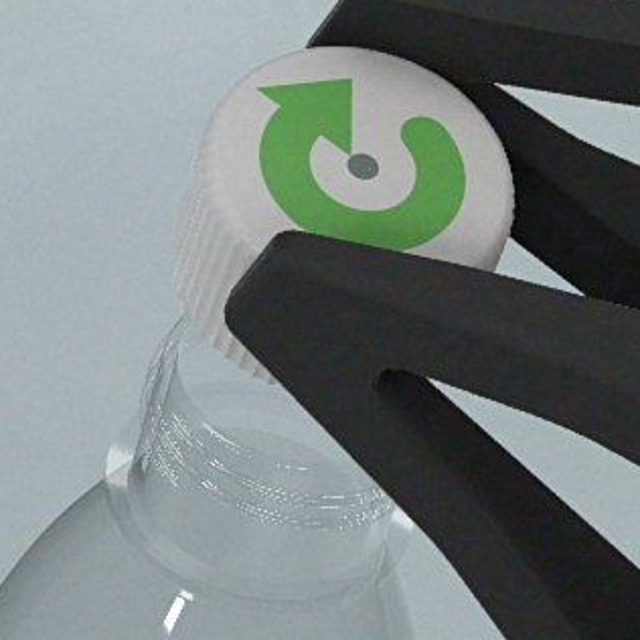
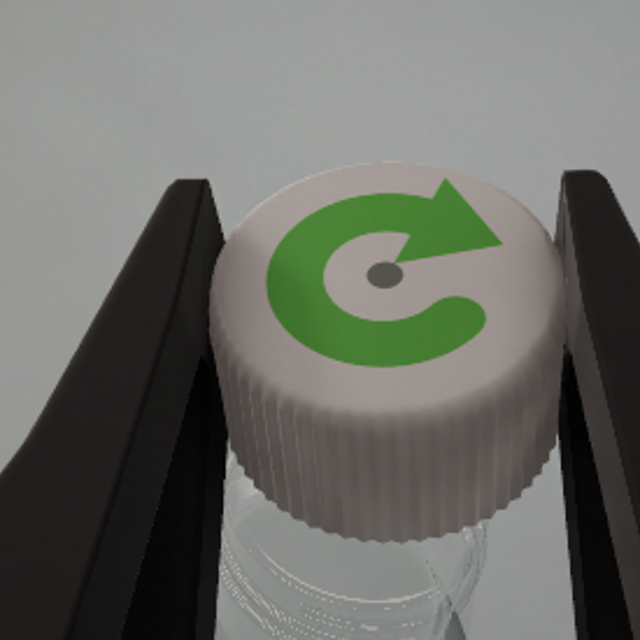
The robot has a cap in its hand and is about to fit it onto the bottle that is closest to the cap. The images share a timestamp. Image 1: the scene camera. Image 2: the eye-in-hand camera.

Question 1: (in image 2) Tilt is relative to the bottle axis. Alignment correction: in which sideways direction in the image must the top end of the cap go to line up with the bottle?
Right
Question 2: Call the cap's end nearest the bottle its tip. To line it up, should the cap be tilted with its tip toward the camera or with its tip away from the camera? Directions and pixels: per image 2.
Tilt it 5° with its tip toward the camera.
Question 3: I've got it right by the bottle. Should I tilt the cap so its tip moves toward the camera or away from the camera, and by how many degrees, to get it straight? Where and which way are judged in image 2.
Tip toward the camera, 5°
